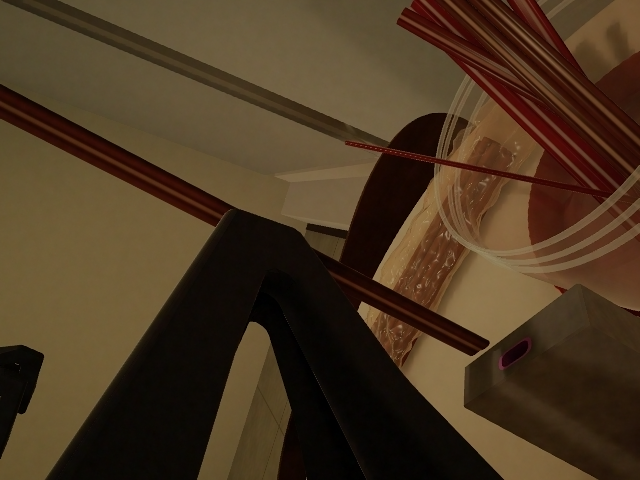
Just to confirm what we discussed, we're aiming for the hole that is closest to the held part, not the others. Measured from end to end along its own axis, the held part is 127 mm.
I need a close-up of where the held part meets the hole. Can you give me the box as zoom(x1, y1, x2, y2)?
zoom(340, 180, 560, 400)
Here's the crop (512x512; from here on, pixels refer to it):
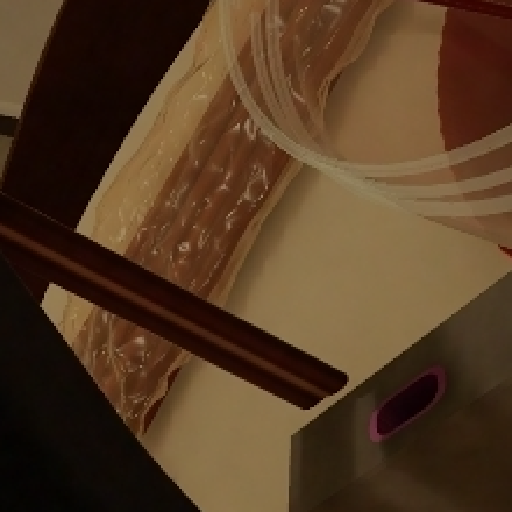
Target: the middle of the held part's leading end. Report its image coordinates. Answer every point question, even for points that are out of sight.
(324, 391)
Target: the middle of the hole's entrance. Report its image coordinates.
(406, 404)
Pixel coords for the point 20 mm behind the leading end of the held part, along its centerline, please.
(152, 303)
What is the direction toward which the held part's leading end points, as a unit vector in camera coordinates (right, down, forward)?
[0.85, 0.45, 0.27]
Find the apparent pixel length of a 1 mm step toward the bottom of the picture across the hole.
11.5
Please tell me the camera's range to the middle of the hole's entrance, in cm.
10.5 cm
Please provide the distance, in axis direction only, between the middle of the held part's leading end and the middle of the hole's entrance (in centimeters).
0.4
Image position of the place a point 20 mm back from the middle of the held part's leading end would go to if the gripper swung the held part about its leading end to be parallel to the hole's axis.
(139, 290)
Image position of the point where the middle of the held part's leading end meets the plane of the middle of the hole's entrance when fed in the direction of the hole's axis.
(357, 410)
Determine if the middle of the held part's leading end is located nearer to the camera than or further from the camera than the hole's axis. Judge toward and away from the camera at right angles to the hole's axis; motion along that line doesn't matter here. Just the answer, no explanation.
Further
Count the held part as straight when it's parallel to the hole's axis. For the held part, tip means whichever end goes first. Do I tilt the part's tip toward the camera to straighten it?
Yes.
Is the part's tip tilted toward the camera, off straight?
No.
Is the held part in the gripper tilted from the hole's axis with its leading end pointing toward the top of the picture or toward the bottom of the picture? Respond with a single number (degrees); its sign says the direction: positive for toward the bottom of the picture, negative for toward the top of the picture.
-1.2
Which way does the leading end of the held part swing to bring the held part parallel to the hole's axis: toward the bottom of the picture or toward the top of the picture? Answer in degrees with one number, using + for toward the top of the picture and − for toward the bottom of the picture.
-1.2
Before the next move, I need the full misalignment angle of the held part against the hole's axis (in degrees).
11.1
